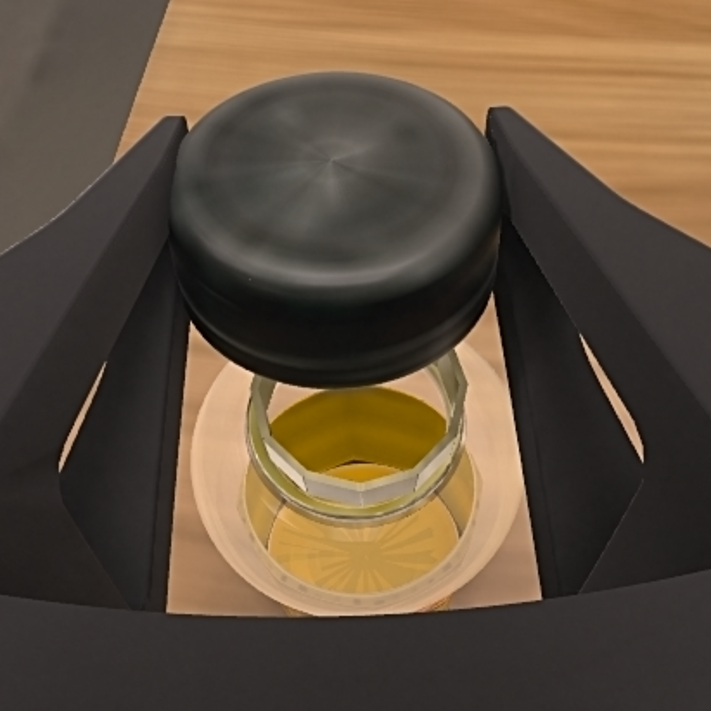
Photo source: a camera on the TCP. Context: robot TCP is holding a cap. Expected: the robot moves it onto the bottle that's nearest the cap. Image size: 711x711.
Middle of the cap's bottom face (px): (335, 260)
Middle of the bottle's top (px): (358, 388)
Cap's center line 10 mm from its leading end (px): (333, 208)
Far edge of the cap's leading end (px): (331, 155)
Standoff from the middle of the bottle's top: 39 mm
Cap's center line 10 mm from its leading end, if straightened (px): (333, 224)
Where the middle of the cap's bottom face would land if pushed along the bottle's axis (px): (343, 359)
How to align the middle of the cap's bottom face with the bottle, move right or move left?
Right
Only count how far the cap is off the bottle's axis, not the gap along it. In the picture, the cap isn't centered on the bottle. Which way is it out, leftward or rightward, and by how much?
Leftward, 2 mm
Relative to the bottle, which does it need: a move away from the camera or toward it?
toward
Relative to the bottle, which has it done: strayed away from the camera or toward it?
away
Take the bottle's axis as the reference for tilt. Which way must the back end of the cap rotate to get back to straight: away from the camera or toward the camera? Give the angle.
Toward the camera, 14°
